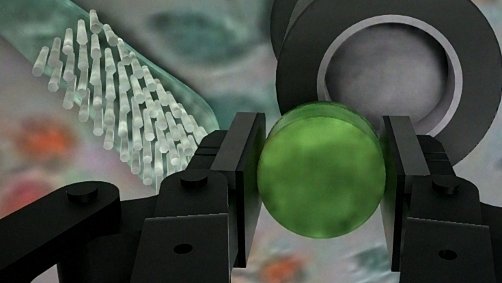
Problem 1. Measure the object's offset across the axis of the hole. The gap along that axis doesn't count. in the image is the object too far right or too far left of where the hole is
too far left
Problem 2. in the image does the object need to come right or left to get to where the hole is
right
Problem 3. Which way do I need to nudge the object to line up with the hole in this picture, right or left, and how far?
Right, 18.2 mm
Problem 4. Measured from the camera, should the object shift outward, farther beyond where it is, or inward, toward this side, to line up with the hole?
Inward
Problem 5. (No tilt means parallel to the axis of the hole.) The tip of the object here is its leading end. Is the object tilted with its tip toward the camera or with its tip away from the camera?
It's tilted 10° with its tip away from the camera.
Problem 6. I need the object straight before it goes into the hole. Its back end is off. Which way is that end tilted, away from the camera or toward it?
Toward the camera.
